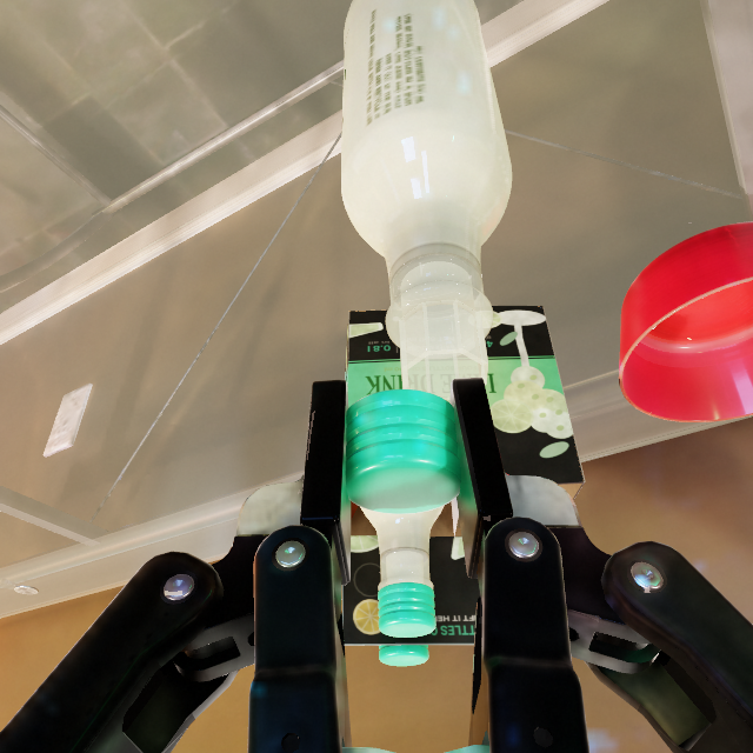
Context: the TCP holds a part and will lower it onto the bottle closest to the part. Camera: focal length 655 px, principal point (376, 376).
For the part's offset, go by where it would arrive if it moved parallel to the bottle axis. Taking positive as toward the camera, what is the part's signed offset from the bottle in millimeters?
-4 mm

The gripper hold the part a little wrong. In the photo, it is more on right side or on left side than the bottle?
Left side
